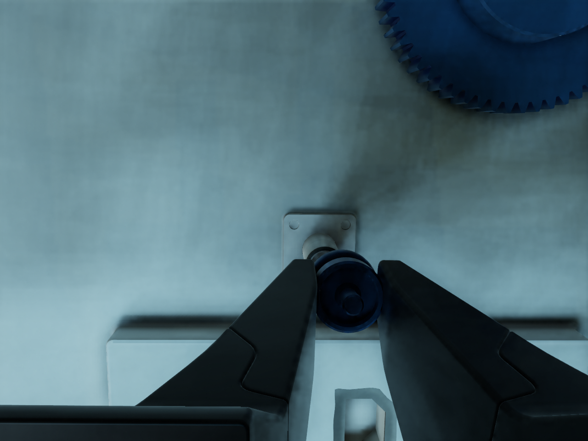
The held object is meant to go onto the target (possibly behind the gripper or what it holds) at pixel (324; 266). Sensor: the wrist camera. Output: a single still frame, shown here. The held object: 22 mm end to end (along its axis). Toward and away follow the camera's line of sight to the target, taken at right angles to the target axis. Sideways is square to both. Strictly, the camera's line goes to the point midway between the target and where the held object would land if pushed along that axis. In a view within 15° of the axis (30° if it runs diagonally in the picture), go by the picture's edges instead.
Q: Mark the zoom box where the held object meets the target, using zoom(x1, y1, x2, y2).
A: zoom(270, 210, 420, 360)
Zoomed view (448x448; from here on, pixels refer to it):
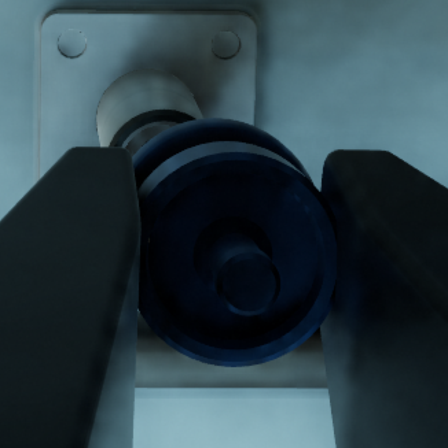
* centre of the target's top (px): [163, 167]
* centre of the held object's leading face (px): [212, 220]
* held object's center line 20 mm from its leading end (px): [244, 276]
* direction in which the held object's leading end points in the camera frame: [-0.01, -0.05, 1.00]
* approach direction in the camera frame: [-0.03, -0.18, 0.98]
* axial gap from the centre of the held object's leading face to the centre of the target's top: 2.3 mm
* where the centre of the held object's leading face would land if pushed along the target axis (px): [209, 210]
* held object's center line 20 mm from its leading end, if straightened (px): [251, 318]
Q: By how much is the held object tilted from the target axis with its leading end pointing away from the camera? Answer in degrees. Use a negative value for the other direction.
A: 7
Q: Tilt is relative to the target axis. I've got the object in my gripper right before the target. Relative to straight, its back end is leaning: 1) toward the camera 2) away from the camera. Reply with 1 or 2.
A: 1
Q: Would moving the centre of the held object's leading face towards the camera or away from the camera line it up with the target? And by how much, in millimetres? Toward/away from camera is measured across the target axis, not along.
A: towards, 4.2 mm
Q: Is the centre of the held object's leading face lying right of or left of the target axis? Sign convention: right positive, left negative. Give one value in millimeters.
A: 2.0
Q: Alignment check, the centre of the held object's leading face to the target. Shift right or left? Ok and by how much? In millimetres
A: left, 2.0 mm
